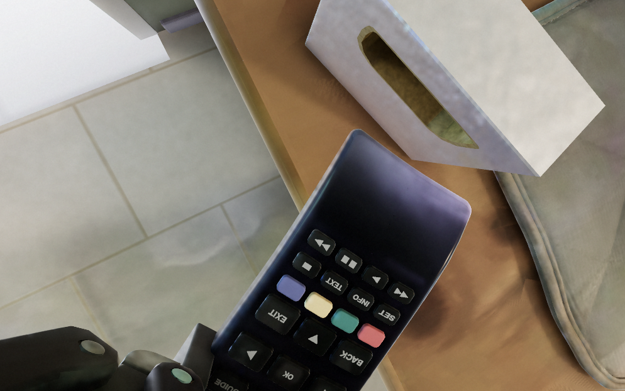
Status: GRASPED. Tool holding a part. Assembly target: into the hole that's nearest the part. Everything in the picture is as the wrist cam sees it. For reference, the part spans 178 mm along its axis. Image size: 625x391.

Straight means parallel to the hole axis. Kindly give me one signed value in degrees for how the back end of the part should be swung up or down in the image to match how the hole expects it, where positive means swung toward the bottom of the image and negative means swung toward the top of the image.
-10.1°
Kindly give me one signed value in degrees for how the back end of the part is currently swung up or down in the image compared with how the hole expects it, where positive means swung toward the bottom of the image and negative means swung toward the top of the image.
+10.1°
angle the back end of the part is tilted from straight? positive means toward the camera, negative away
-10.1°
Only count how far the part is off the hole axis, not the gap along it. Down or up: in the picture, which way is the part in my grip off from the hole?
down
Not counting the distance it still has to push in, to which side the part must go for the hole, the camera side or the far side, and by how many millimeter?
To the far side, 1.9 mm.
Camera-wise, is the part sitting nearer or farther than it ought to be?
nearer
